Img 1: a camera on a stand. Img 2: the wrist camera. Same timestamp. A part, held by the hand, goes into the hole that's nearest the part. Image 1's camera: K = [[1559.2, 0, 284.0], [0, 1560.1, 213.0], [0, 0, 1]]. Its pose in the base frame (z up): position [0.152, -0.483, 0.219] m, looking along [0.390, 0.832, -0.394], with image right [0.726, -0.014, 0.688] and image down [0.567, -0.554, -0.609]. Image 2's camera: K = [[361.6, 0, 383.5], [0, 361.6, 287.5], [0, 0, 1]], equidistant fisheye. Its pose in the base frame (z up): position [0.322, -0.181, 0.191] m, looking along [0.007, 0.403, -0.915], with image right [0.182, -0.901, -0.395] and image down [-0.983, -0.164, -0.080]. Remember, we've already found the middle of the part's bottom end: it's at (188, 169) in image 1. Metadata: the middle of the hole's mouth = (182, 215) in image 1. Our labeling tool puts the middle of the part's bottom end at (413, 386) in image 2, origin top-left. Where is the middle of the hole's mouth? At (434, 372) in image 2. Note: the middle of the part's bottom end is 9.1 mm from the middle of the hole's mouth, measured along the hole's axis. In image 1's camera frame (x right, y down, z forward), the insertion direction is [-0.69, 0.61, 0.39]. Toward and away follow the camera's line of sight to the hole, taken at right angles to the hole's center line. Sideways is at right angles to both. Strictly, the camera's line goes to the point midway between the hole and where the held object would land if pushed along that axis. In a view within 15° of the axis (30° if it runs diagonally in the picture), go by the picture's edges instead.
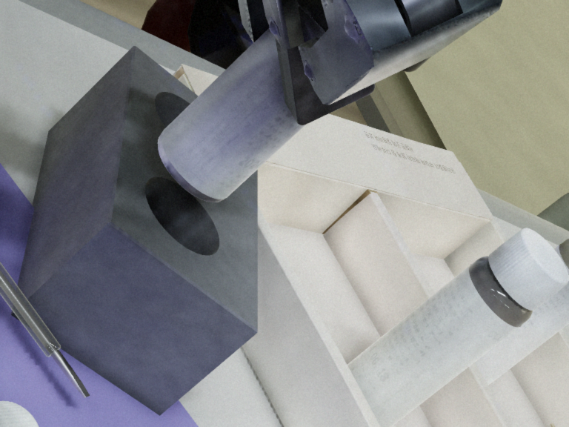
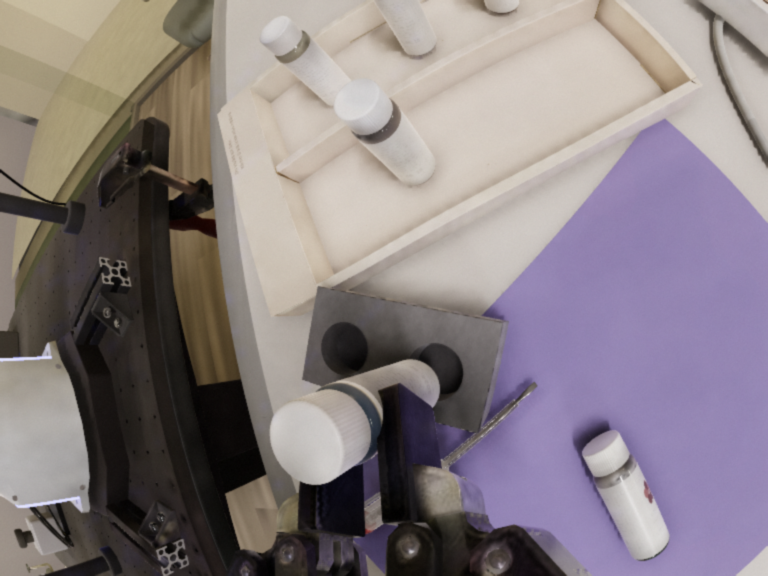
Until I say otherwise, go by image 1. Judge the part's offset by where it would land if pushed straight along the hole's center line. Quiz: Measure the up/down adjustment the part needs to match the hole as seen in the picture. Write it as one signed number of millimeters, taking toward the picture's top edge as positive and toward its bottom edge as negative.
-7.6 mm
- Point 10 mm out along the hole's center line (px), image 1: (208, 192)
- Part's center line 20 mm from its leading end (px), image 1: (240, 120)
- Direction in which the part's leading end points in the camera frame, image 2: [0.39, 0.07, 0.92]
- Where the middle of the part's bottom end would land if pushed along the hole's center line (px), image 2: (420, 383)
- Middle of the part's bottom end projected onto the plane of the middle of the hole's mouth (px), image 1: (165, 191)
